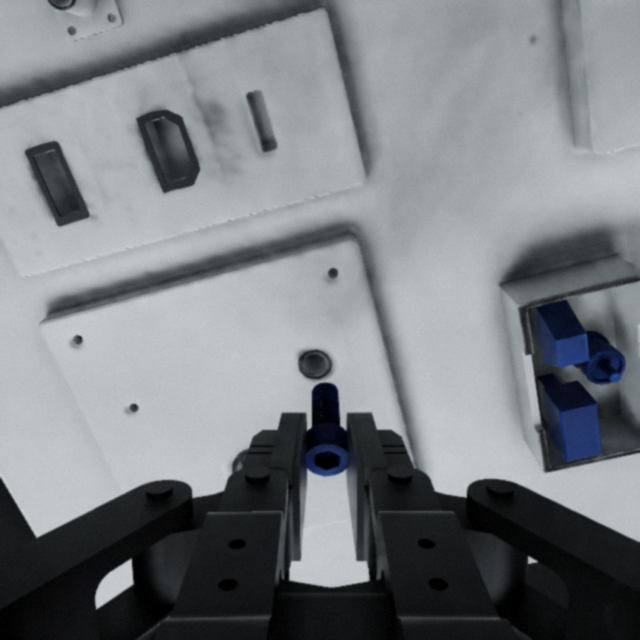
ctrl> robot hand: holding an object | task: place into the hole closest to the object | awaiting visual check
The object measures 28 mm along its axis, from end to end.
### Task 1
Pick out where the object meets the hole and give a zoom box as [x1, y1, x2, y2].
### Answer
[230, 300, 410, 480]
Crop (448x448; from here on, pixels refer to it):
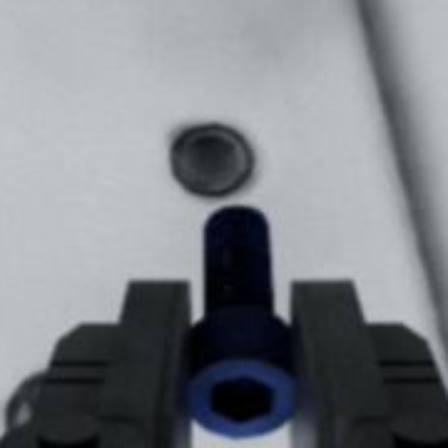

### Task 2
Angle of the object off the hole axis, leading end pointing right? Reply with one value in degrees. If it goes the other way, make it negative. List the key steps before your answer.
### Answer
Leading end at (236, 227)
20 mm back along its center line: (240, 345)
If it were straight, that would be at (237, 316)
The difference has a component of 3.8 px right
At about 8.98 px/mm, that's 3.8 / 8.98 = 0.4 mm
Its back end leans asin(0.4 / 20) = 1° that way, so its leading end points left
Answer: -1

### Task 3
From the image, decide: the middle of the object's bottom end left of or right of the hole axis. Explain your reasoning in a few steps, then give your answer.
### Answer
Leading end at (236, 227), hole at (211, 161)
Gap along the axis ≈ 22.0 mm
Pushed straight in, it lands at (235, 148)
Its miss has a component of 24.3 px right
Scale that way ≈ 7.2 px/mm
Offset = 24.3 / 7.2 = 3.4 mm
Answer: Right

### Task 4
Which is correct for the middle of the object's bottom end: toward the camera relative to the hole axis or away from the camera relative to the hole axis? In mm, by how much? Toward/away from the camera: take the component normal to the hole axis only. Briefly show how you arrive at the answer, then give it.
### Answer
Leading end at (236, 227), hole at (211, 161)
Gap along the axis ≈ 22.0 mm
Pushed straight in, it lands at (235, 148)
Its miss has a component of 12.6 px toward the camera
Scale that way ≈ 6.47 px/mm
Offset = 12.6 / 6.47 = 1.9 mm
Answer: Toward, 1.9 mm

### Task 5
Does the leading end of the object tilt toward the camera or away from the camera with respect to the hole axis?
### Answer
Toward

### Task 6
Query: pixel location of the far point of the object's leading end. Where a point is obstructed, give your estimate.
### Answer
(235, 252)

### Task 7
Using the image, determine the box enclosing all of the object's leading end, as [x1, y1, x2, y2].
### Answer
[203, 202, 269, 251]

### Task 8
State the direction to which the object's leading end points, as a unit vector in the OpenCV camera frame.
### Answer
[-0.02, -0.56, 0.83]

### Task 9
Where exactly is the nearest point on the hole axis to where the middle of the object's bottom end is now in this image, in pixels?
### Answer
(209, 240)
